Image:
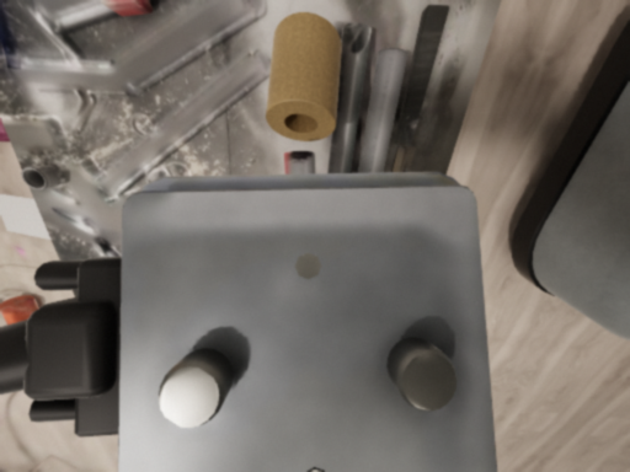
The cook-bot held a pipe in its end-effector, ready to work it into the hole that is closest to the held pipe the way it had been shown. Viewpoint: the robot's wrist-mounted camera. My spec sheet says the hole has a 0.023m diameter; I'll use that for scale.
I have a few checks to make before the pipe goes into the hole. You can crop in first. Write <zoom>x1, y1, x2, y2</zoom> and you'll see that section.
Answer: <zoom>230, 70, 360, 200</zoom>
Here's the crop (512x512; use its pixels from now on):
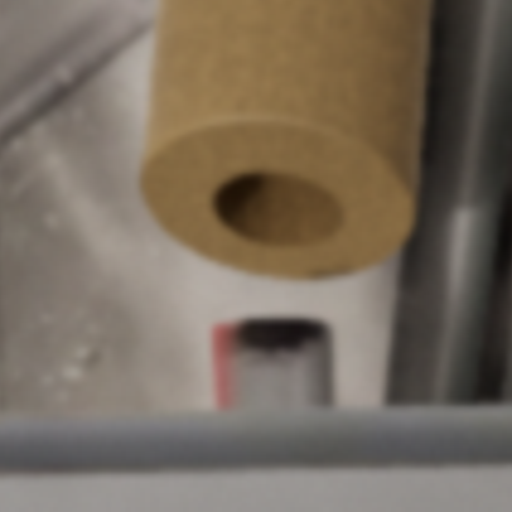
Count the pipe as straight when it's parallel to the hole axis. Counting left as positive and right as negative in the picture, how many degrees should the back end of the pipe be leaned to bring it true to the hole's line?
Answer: 8°
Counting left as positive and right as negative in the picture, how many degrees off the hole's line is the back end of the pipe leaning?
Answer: -8°
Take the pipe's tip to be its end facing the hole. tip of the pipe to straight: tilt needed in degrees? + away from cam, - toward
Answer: +14°
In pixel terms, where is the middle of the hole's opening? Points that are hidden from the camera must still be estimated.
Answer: (278, 212)
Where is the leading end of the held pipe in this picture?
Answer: (271, 329)
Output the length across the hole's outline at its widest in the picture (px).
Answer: 131
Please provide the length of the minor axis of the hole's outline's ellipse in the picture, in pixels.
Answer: 73
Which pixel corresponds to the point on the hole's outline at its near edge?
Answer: (282, 172)
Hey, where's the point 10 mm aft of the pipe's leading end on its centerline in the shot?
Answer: (274, 388)
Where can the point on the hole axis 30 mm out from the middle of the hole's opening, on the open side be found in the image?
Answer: (264, 377)
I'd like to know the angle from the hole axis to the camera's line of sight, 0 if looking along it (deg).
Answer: 60
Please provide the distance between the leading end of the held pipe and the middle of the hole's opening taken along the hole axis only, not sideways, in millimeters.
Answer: 20.6
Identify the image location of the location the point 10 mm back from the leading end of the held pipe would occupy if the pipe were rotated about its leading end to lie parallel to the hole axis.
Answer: (267, 384)
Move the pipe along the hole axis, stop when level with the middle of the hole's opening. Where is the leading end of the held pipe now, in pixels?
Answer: (281, 218)
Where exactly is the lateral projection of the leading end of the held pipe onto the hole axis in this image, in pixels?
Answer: (269, 325)
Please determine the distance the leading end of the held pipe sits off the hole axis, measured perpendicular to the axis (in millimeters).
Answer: 1.8
